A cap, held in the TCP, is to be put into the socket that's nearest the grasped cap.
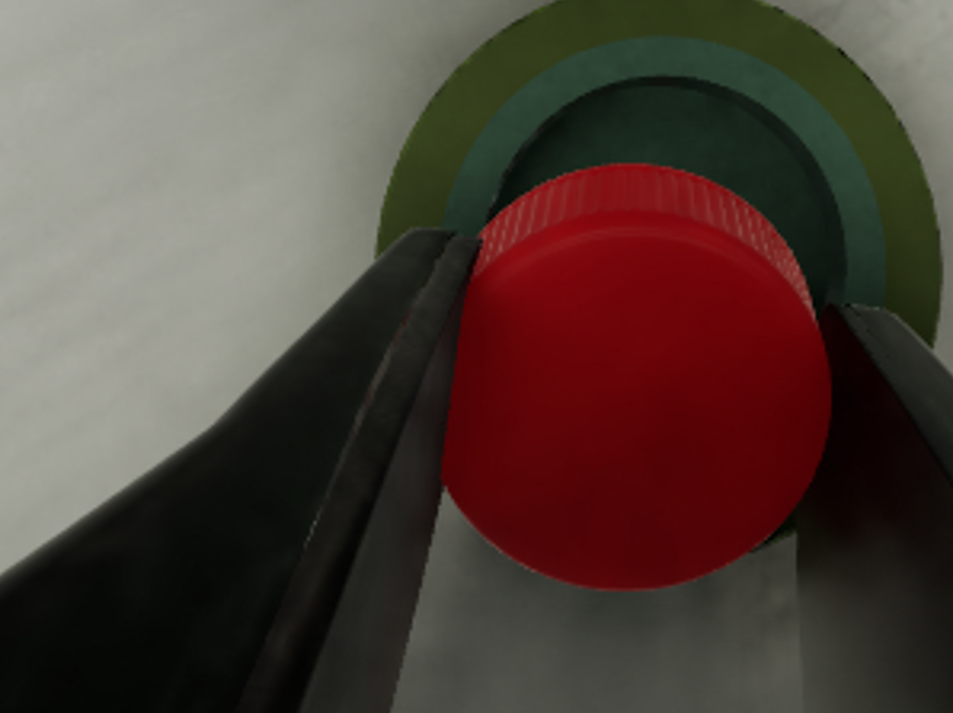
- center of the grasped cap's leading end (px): (628, 342)
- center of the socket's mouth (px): (666, 257)
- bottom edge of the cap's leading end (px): (626, 513)
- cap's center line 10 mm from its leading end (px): (629, 403)

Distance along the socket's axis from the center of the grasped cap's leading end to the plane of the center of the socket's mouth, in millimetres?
Unclear when looking along the axis: probably 4 to 16 mm. A look from the side would settle it.
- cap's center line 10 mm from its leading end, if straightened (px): (638, 349)

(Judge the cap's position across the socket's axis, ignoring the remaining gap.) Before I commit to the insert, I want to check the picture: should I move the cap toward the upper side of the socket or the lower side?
Move it toward the upper side in the picture.

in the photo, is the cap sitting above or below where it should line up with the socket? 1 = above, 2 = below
2

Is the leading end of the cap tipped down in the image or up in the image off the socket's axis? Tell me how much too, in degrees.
up, 23°

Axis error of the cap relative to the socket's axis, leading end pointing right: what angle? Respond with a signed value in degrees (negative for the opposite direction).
3

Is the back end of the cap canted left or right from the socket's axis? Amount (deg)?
left, 3°
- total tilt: 24°
